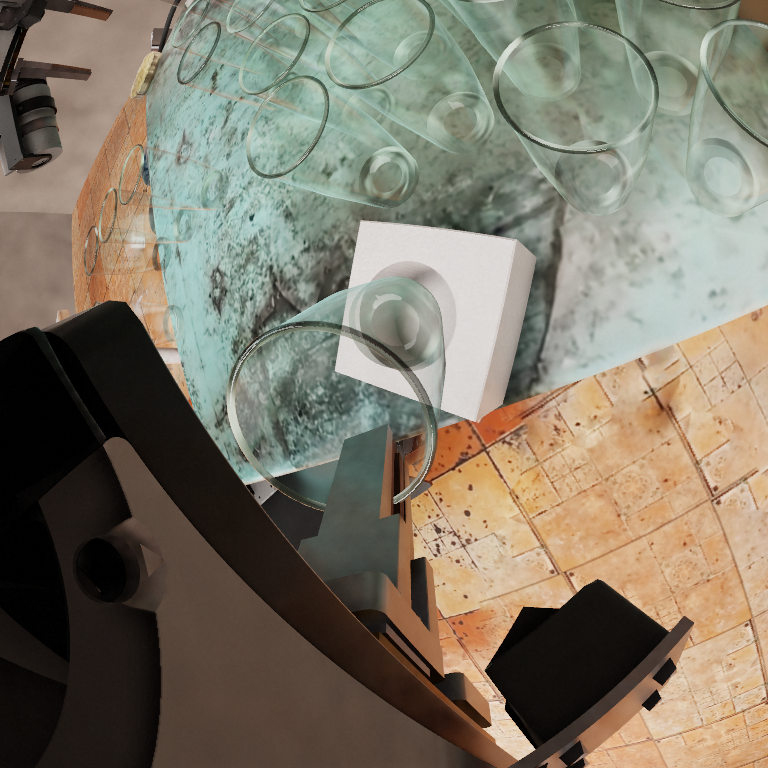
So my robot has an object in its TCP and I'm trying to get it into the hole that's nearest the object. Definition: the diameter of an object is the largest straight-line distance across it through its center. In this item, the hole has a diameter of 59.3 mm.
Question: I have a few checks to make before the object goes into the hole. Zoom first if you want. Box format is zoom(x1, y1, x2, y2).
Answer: zoom(90, 70, 480, 460)
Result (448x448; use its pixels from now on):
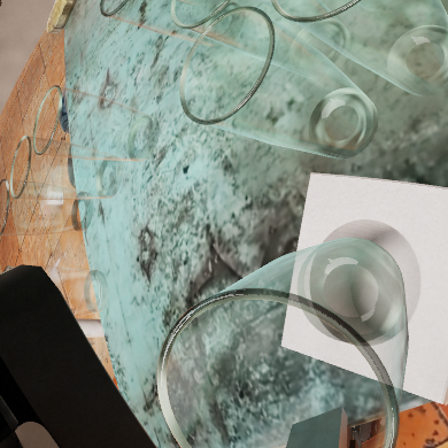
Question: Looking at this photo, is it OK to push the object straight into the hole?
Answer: Not yet. Swing the object's tail end 16 deg up in the image and 20 deg away from the camera, pivoting on its leading end. Move the object 2.2 mm up in the image and 2.0 mm away from the camera. Then guide it straight in.
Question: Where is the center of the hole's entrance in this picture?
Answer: [361, 282]
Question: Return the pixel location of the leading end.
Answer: [353, 287]
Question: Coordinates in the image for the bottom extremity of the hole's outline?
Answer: [359, 346]
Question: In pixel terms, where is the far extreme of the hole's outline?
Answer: [309, 281]
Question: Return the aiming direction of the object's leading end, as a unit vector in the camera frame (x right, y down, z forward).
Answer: [0.22, -0.42, 0.88]
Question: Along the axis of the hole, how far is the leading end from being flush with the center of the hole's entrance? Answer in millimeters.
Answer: 10.7 mm
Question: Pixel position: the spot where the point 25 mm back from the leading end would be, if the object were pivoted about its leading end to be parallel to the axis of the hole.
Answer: [320, 286]
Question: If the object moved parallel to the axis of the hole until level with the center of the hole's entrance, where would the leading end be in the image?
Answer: [365, 287]
